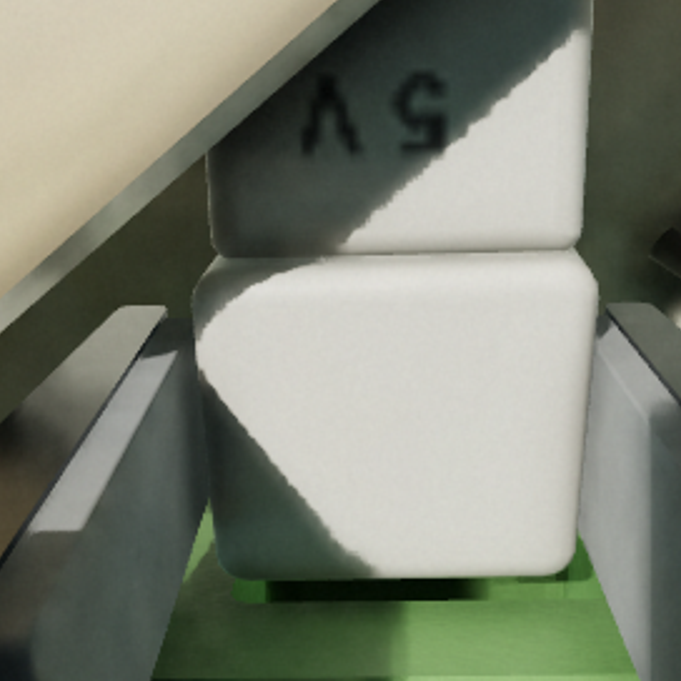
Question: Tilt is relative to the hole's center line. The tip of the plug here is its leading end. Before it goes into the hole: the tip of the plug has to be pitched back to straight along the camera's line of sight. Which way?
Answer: Toward the lens
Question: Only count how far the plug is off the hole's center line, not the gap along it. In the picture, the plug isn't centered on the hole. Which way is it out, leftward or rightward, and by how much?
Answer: Leftward, 2.2 mm
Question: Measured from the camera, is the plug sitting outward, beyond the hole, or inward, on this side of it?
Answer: Inward
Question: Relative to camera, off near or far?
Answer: Near
